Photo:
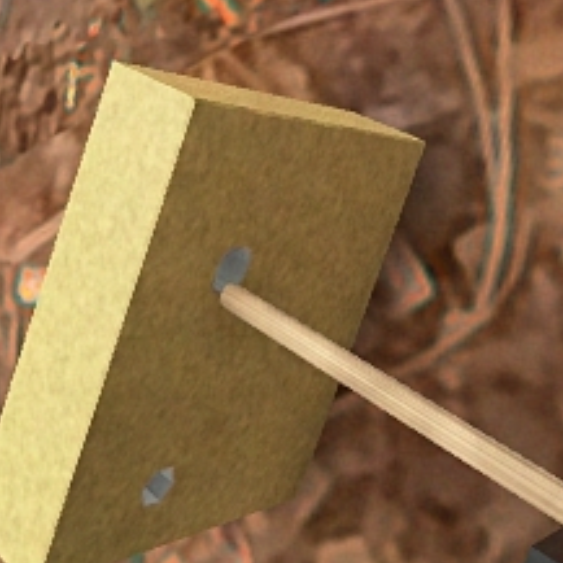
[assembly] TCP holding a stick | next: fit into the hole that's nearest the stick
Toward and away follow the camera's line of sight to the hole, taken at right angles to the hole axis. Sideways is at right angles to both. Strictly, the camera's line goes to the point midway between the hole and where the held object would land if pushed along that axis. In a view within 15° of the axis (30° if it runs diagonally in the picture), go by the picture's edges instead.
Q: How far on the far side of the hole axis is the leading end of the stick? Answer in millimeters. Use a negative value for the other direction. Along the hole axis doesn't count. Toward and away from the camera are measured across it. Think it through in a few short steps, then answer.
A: Leading end at (227, 293), hole at (231, 270)
Gap along the axis ≈ 3.8 mm
Pushed straight in, it lands at (214, 285)
Its miss has a component of 7.3 px closer to the camera
Scale that way ≈ 2.9 px/mm
Offset = 7.3 / 2.9 = 2.5 mm
Final answer: -2.5

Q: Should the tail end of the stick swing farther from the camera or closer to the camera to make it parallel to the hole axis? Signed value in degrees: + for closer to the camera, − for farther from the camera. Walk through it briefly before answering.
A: Leading end at (227, 293)
50 mm back along its center line: (436, 424)
If it were straight, that would be at (435, 427)
The difference has a component of 0.8 px closer to the camera
At about 2.25 px/mm, that's 0.8 / 2.25 = 0.4 mm
Its tail end leans asin(0.4 / 50) = 0° that way
Final answer: 0

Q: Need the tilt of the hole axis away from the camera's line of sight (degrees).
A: 54

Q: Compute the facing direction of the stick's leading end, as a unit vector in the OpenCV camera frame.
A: [-0.72, -0.31, 0.62]

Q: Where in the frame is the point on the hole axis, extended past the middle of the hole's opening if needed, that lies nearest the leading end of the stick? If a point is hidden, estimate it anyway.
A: (244, 279)
